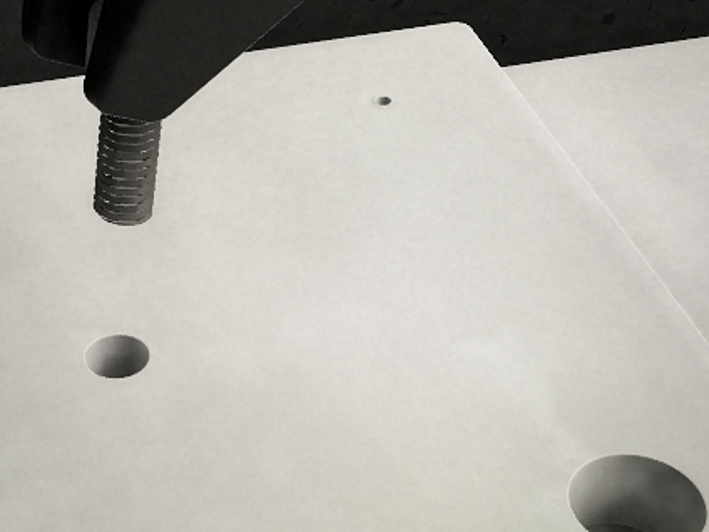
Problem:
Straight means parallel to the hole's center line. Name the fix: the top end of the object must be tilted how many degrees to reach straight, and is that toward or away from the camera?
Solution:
4.4 degrees toward the camera
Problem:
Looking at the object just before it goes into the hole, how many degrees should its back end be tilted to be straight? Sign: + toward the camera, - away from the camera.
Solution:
+4.4°
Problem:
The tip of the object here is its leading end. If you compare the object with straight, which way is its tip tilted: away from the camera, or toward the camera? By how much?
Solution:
Toward the camera, 4.4 degrees
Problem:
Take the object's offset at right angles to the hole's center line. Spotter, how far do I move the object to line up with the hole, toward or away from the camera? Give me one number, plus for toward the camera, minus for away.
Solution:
+1.2 mm
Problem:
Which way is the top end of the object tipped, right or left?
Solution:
It's tipped right.
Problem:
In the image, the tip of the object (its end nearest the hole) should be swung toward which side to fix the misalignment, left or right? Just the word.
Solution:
right
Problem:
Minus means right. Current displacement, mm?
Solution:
-2.0 mm
